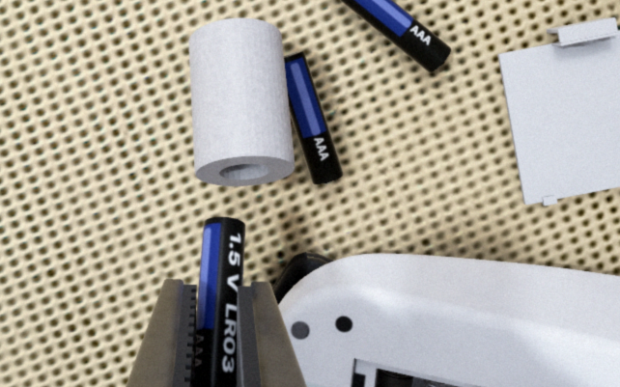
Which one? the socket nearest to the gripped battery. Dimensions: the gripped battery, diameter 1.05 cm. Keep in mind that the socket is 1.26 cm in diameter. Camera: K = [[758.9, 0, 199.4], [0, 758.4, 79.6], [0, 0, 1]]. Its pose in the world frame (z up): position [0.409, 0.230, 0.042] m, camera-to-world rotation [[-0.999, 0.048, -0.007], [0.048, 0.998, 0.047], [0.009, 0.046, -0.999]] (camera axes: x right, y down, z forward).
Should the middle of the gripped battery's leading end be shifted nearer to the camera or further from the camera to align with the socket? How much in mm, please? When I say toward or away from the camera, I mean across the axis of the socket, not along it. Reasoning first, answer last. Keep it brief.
Leading end at [224, 222], socket at [244, 172]
Gap along the axis ≈ 10.4 mm
Pushed straight in, it lands at [222, 182]
Its miss has a component of 8.6 px further from the camera
Scale that way ≈ 1.18 px/mm
Offset = 8.6 / 1.18 = 7.3 mm
Final answer: Nearer, 7.3 mm
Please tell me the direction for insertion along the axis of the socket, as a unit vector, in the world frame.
[0.00, -0.89, -0.46]
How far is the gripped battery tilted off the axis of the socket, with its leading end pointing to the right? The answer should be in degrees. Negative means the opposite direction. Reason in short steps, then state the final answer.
Leading end at [224, 222]
30 mm back along its center line: [216, 346]
If it were straight, that would be at [232, 348]
The difference has a component of 15.6 px to the left
At about 4.3 px/mm, that's 15.6 / 4.3 = 3.6 mm
Its tail end leans asin(3.6 / 30) = 7° that way, so its leading end points to the right
Final answer: +7
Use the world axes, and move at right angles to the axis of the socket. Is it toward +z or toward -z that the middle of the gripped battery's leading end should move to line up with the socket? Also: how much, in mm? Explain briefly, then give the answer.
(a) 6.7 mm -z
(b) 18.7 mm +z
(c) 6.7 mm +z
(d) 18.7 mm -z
Move to the right ≈ 5.8 mm, along [-1.00, -0.02, 0.04]
Move further from the camera ≈ -7.3 mm, along [-0.05, 0.46, -0.89]
z: 5.8 × 0.04 + -7.3 × -0.89 = 6.7 mm
Final answer: c
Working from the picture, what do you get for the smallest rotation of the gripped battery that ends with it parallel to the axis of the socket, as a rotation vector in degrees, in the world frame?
[-5, -3, 6]
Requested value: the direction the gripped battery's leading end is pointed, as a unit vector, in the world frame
[-0.13, -0.84, -0.54]
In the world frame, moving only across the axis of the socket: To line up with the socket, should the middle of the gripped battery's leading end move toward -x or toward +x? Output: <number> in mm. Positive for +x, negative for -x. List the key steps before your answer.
Move to the right ≈ 5.8 mm, along [-1.00, -0.02, 0.04]
Move further from the camera ≈ -7.3 mm, along [-0.05, 0.46, -0.89]
x: 5.8 × -1.0 + -7.3 × -0.05 = -5.4 mm
Final answer: -5.4
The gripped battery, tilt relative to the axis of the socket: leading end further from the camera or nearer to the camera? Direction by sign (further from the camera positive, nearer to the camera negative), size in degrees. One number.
+6
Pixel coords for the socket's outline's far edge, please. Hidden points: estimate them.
[245, 179]
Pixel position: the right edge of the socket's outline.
[270, 170]
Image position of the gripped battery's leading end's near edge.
[224, 214]
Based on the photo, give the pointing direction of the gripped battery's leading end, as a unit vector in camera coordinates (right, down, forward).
[0.08, -0.86, 0.50]
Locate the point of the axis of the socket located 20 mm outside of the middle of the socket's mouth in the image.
[251, 253]
